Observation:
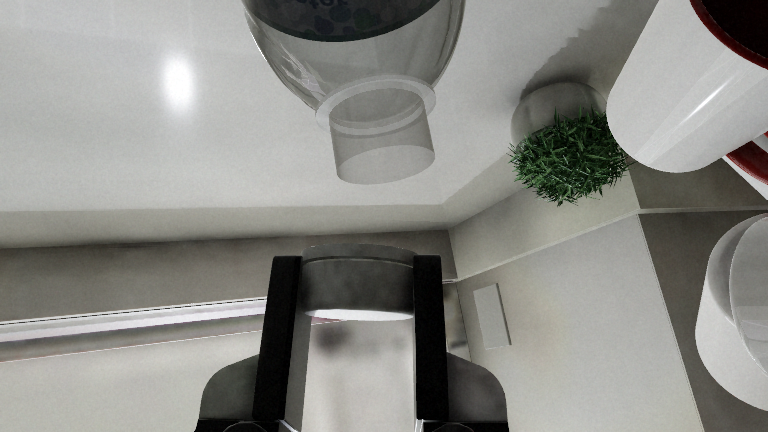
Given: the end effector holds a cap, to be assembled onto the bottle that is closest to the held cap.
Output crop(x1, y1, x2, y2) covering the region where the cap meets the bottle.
crop(130, 0, 520, 390)
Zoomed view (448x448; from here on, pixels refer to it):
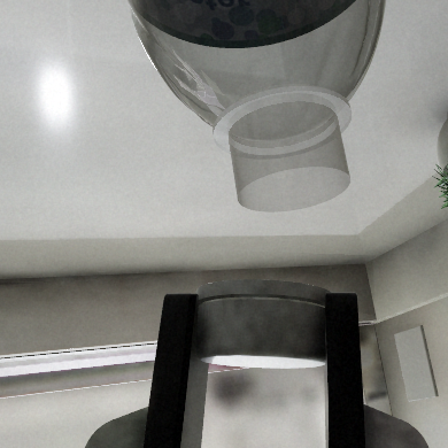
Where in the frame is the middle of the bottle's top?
[283, 130]
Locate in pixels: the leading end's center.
[265, 294]
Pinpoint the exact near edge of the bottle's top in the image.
[280, 94]
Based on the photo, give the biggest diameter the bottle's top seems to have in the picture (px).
141 px
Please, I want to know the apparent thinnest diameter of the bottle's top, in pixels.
64 px
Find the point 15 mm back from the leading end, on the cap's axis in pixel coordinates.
[262, 363]
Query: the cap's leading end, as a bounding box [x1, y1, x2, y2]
[196, 279, 333, 306]
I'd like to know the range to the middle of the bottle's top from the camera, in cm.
14.2 cm
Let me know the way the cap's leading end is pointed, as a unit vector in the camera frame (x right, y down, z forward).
[0.03, -0.96, 0.27]
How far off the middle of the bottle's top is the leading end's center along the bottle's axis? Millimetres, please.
35.8 mm
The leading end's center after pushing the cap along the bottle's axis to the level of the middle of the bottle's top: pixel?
[242, 147]
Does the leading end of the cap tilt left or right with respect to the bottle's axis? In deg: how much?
right, 11.2°
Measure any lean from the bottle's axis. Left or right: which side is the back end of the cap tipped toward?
Left
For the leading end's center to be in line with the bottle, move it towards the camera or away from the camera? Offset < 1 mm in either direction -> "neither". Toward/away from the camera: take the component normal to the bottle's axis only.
towards
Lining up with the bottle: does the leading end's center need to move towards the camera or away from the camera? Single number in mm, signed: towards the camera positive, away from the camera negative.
5.5
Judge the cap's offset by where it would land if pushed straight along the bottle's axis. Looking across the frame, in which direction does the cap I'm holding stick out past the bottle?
To the left.
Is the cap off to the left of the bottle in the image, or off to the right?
It's off to the left.
